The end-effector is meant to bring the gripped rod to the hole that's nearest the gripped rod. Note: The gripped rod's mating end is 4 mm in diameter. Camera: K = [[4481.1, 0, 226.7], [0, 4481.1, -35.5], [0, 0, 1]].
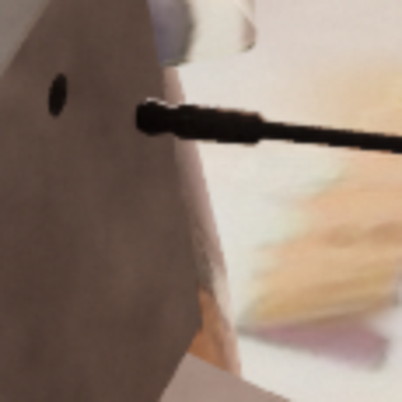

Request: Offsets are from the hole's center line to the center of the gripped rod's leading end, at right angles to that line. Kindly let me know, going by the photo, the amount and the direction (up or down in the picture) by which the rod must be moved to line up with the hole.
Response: Up, 0.7 mm
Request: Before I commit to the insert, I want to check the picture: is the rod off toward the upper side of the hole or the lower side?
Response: It's off toward the lower side in the picture.
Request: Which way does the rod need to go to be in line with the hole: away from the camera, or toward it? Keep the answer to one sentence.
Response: It needs to go toward the camera.
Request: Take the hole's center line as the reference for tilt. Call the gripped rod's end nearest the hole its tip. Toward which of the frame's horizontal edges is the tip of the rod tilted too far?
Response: Toward the bottom edge
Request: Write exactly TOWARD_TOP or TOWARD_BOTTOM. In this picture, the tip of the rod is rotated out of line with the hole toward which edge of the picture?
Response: TOWARD_BOTTOM
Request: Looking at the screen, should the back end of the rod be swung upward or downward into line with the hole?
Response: downward
